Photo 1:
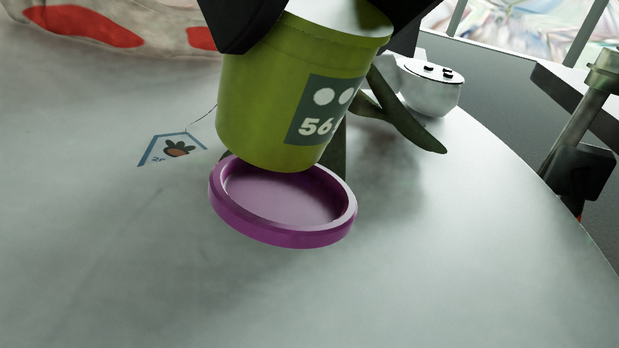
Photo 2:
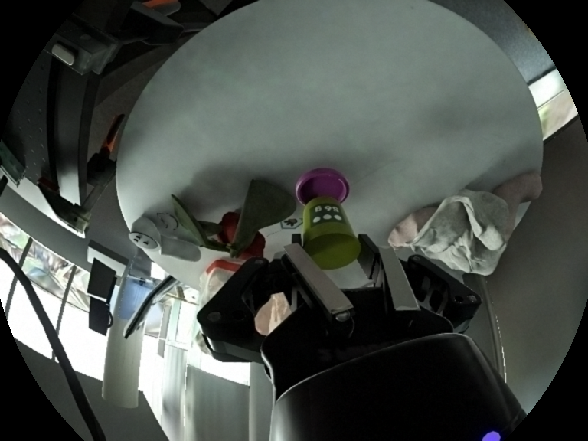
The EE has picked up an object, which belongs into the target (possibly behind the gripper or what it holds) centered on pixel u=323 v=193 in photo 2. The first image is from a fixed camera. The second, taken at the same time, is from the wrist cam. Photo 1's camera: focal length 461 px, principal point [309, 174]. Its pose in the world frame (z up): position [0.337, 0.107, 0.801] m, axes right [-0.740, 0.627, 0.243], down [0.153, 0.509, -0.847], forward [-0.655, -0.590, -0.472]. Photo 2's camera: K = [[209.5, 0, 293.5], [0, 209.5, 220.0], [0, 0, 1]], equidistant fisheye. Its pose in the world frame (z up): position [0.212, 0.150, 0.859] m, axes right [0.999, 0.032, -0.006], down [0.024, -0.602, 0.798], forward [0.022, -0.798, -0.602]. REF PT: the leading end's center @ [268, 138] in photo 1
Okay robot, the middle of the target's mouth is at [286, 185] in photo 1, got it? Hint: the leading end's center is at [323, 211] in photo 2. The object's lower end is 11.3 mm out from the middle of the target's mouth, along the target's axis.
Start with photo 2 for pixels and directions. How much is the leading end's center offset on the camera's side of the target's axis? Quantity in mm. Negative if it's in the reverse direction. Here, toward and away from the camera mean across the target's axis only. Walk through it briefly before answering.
Photo 2: leading end at [323, 211], target at [323, 193]
Photo 1: leading end at [268, 138], target at [286, 185]
Let g be the gap along the axis, d the offset away from photo 2's camera, and s the offset to the right in photo 2
s ≈ -1.8 mm
In photo 2 it looks 17.0 mm out along the axis: 0.72 g + 0.7 d = 17.0
In photo 1 it looks -9.8 mm across the axis (right is positive): -0.84 d - 0.54 s = -9.8
Solving: g = 11.1 mm, d = 12.8 mm
Answer: -12.8

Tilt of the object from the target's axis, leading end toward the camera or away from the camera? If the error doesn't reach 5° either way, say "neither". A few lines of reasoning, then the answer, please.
If it were straight, the object would be seen about 51° from end-on
It's seen about 42° from end-on
Its back end leans 51 - 42 = 9° toward the camera, so its leading end points away from the camera
Answer: Away

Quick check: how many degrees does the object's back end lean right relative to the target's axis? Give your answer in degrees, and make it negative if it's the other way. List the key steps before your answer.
Leading end at [323, 211]
30 mm back along its center line: [326, 235]
If it were straight, that would be at [325, 238]
The difference has a component of 1.1 px right
At about 1.18 px/mm, that's 1.1 / 1.18 = 0.9 mm
Its back end leans asin(0.9 / 30) = 2° that way, so its leading end points left
Answer: 2

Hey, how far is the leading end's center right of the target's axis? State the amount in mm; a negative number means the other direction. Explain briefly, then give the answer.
Leading end at [323, 211], target at [323, 193]
Gap along the axis ≈ 11.3 mm
Pushed straight in, it lands at [322, 202]
Its miss has a component of 1.9 px left
Scale that way ≈ 1.05 px/mm
Offset = 1.9 / 1.05 = 1.8 mm
Answer: -1.8

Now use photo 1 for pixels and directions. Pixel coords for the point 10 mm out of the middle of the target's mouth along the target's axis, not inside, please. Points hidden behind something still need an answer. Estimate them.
[292, 160]

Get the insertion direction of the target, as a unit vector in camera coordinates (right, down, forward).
[-0.24, 0.85, 0.47]

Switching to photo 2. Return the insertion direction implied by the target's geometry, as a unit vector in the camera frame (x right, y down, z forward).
[0.01, -0.80, 0.60]

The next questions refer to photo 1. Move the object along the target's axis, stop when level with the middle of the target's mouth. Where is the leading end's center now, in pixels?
[261, 166]
